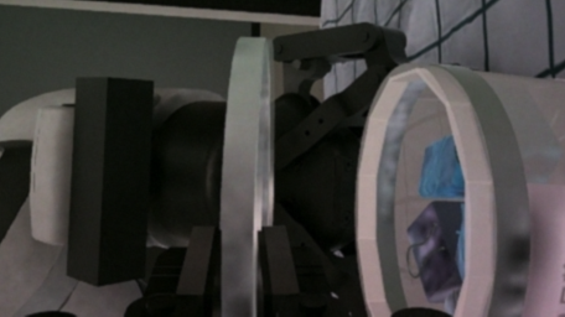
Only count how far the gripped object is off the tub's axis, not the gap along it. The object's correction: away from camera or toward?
Away from the camera.
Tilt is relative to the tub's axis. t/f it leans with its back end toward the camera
false
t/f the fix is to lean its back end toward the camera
true
